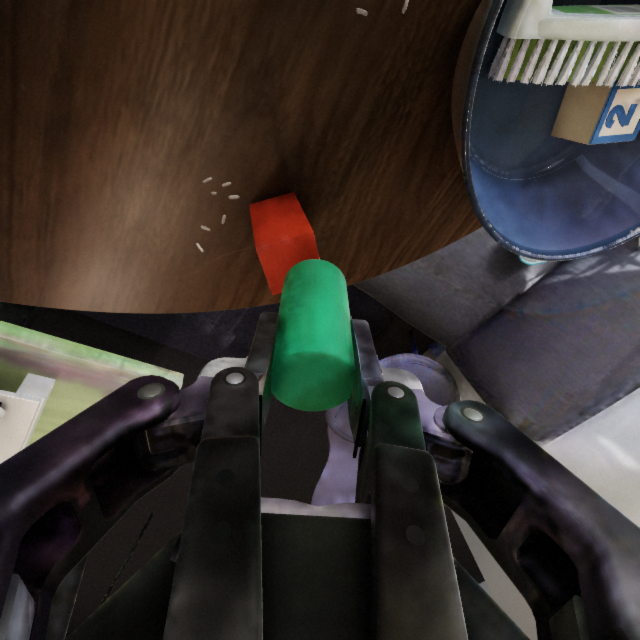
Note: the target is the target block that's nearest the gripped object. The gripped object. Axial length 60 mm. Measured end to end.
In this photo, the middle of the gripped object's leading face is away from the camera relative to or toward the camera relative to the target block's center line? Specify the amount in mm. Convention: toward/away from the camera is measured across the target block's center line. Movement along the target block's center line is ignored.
Away, 4.0 mm
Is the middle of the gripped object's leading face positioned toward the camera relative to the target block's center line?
No
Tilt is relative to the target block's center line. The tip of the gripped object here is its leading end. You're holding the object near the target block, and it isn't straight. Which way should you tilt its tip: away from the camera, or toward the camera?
toward
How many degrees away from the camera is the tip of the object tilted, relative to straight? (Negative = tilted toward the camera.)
4°
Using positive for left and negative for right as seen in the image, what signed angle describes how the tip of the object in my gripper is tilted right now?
-11°
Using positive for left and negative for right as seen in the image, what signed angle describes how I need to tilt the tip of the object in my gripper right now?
11°
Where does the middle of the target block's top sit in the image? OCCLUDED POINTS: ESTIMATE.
x=291, y=265
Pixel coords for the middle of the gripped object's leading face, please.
x=314, y=286
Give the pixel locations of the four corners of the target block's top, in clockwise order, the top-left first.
x=254, y=247, x=313, y=230, x=325, y=280, x=272, y=296
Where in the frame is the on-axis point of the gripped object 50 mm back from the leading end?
x=312, y=361
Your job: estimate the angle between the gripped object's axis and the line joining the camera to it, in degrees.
31 deg
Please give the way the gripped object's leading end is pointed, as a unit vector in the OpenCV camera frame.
[0.00, -0.60, 0.80]
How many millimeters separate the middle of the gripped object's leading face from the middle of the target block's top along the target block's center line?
18.6 mm
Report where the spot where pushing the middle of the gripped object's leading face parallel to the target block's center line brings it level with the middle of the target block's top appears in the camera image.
x=307, y=267
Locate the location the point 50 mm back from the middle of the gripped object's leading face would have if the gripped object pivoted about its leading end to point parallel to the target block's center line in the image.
x=343, y=360
